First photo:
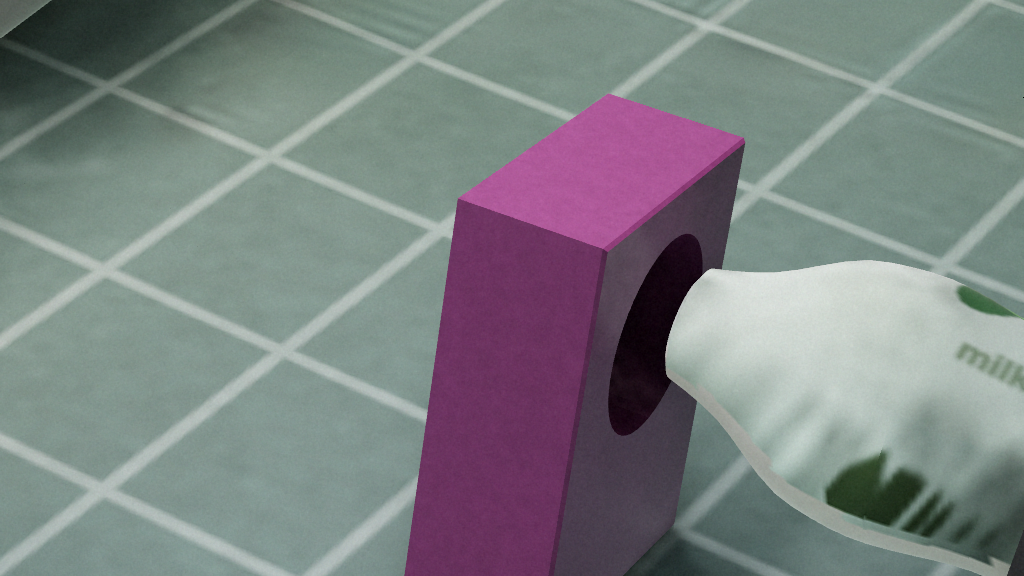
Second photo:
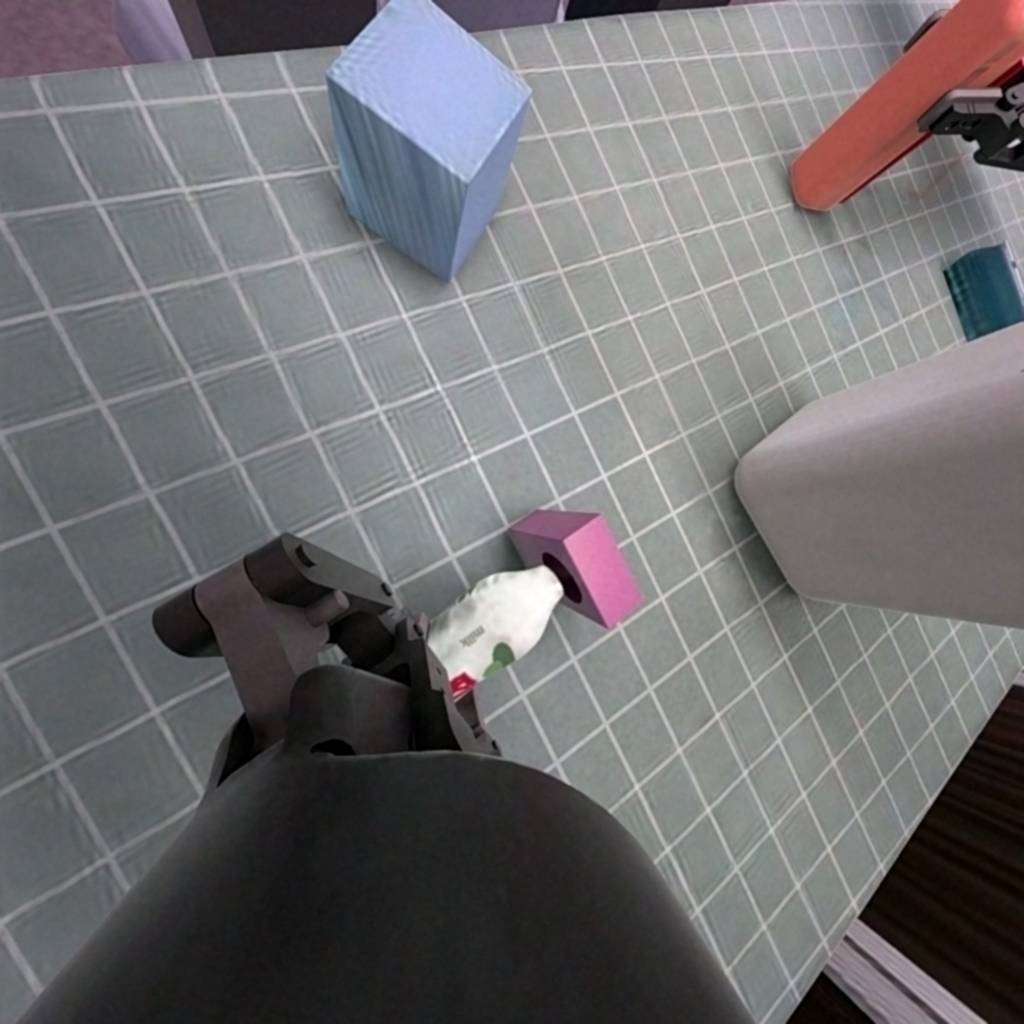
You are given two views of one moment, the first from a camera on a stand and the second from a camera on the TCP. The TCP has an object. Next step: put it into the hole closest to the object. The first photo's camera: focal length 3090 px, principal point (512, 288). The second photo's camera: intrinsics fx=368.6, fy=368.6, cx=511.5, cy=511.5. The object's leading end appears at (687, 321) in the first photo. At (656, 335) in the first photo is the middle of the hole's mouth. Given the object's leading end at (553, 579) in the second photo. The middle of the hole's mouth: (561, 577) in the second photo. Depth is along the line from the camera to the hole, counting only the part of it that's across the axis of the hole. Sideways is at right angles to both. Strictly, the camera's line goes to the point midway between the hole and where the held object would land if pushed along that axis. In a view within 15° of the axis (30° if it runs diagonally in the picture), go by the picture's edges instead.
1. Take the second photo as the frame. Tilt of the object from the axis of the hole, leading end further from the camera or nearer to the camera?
nearer

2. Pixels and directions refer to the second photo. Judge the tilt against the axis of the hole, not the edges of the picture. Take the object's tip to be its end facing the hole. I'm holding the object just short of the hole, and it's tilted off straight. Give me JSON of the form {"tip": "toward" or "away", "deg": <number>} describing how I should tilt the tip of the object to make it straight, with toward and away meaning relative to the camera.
{"tip": "away", "deg": 4}

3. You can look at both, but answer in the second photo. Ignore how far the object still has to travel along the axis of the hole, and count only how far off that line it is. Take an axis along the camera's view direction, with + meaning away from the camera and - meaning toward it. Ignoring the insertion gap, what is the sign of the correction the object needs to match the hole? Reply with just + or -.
+

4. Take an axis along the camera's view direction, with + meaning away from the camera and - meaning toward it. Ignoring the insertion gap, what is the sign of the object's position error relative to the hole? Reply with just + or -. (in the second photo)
-
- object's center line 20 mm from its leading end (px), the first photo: (813, 373)
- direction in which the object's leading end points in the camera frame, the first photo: [-0.88, -0.36, 0.31]
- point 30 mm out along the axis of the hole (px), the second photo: (513, 613)
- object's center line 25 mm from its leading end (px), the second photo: (511, 609)
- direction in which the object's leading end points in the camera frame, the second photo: [0.82, -0.53, 0.23]
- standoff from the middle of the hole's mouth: 6 mm
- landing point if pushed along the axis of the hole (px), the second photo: (563, 572)
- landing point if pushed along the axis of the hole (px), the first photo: (649, 308)

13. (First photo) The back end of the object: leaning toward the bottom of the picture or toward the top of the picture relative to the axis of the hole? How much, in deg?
3° down
